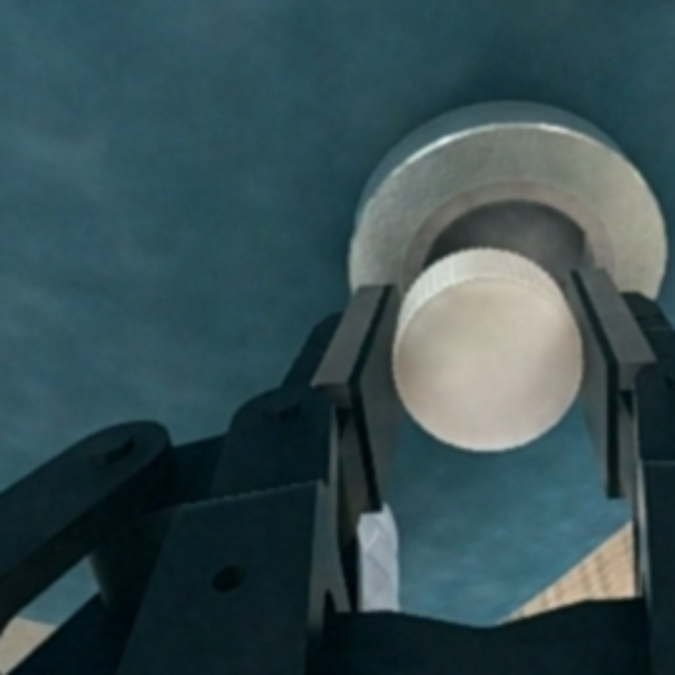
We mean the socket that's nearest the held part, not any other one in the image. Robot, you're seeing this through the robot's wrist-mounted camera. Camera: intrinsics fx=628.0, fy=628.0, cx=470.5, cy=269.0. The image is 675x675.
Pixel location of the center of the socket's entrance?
(509, 278)

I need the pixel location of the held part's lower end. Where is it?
(483, 331)

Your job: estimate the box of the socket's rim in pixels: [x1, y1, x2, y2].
[421, 199, 595, 347]

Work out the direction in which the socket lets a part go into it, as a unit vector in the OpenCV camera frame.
[-0.07, -0.53, 0.85]

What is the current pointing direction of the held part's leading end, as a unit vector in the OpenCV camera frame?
[-0.03, -0.24, 0.97]

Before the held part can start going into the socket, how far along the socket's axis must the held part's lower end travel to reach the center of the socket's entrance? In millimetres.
13.7 mm

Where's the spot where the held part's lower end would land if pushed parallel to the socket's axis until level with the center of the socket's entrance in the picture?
(478, 291)

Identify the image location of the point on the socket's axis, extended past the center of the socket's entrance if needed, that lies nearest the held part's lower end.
(518, 317)

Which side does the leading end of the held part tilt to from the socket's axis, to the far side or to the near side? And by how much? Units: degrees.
Far side, 18 deg

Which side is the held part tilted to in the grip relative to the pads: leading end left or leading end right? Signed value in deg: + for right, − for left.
-3

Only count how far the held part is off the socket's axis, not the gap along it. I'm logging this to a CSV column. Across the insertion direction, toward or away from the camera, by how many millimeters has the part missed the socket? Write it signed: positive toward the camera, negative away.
-1.6
